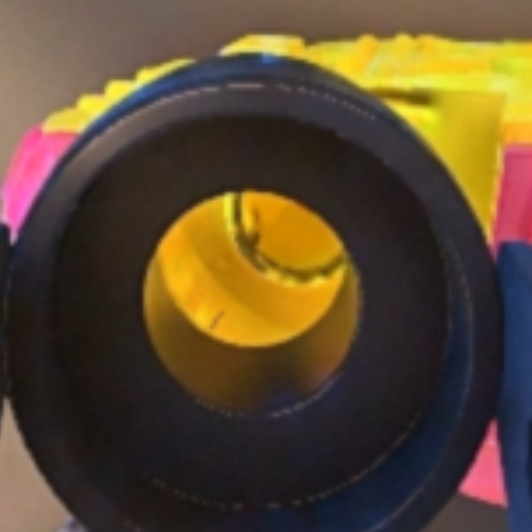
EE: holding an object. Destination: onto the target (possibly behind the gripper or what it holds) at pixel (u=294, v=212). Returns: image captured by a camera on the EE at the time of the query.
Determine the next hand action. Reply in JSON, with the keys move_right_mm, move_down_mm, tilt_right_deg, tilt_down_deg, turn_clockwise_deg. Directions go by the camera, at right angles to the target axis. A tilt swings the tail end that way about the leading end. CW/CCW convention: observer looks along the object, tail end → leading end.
{"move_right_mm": -0.2, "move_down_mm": 3.3, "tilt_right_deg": -13, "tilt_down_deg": -1, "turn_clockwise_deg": 0}
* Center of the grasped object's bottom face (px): (252, 248)
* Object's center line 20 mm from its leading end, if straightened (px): (203, 315)
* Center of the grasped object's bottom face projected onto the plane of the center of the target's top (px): (296, 188)
